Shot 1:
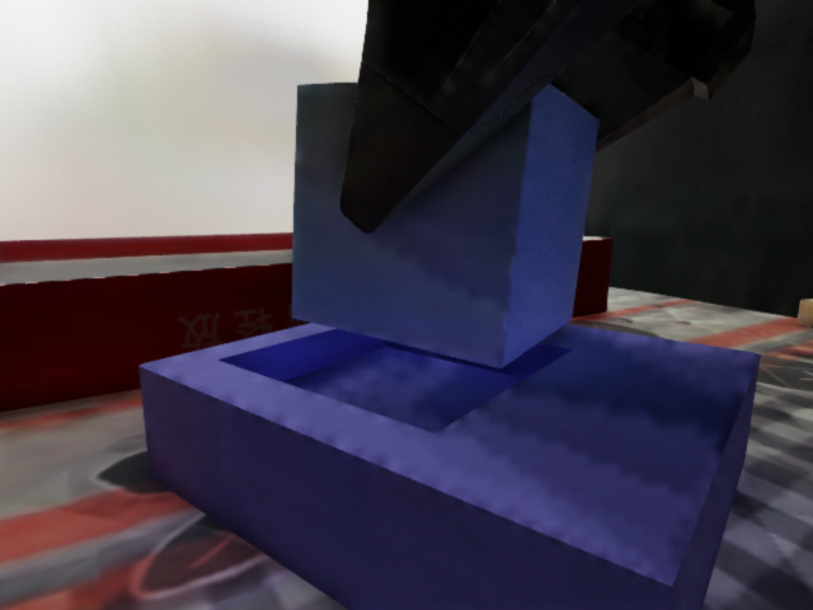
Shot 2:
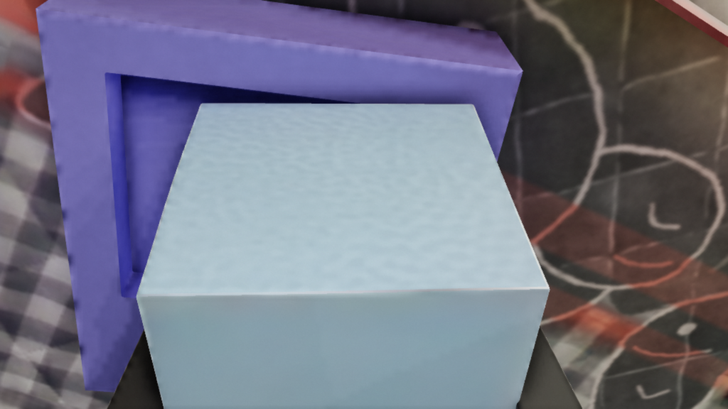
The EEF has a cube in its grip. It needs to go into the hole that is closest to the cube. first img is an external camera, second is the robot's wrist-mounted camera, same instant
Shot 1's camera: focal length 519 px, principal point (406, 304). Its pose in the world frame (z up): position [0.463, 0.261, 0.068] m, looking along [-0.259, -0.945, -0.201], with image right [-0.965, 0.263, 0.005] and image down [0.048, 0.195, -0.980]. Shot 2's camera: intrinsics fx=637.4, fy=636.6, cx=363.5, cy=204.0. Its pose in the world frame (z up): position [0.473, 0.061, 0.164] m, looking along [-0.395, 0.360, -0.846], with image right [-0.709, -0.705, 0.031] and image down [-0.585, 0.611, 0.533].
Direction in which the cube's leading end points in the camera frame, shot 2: [-0.05, -0.58, 0.81]
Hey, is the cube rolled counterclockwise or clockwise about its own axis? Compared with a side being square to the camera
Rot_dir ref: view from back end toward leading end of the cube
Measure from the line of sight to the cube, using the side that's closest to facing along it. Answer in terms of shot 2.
Clockwise
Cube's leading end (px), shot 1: (440, 320)
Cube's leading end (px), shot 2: (338, 214)
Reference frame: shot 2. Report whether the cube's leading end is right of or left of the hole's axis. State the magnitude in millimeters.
Right, 23 mm
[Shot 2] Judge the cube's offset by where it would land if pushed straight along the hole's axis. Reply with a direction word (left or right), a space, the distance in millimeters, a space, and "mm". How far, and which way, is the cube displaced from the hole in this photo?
right 23 mm
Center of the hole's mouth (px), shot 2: (244, 209)
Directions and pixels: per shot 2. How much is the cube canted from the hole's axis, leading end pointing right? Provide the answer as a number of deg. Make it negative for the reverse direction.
-1.7
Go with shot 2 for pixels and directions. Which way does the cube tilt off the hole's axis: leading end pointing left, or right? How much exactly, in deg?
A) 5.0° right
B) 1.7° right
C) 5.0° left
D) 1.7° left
D
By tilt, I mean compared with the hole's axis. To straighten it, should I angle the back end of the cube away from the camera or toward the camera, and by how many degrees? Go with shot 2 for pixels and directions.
Toward the camera, 3.3 degrees
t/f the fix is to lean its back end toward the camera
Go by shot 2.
true
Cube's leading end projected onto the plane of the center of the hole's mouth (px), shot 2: (338, 205)
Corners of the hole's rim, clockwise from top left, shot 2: (103, 72), (390, 106), (353, 316), (121, 297)
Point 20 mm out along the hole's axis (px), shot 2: (232, 258)
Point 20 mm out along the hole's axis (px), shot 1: (402, 275)
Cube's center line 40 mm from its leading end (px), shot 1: (452, 177)
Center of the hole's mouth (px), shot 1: (402, 354)
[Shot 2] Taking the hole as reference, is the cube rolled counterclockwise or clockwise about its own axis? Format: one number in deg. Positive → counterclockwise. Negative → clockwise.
+6.6
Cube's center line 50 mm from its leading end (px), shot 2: (343, 379)
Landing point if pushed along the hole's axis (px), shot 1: (440, 333)
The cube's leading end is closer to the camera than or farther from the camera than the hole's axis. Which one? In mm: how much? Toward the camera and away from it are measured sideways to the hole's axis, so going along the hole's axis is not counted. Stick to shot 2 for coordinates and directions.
Closer, 5 mm
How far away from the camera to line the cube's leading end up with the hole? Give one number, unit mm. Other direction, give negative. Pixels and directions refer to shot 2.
+5
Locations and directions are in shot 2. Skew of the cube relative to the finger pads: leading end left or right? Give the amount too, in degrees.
Right, 0.2°
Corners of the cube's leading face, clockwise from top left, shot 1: (290, 318), (405, 291), (571, 321), (501, 370)
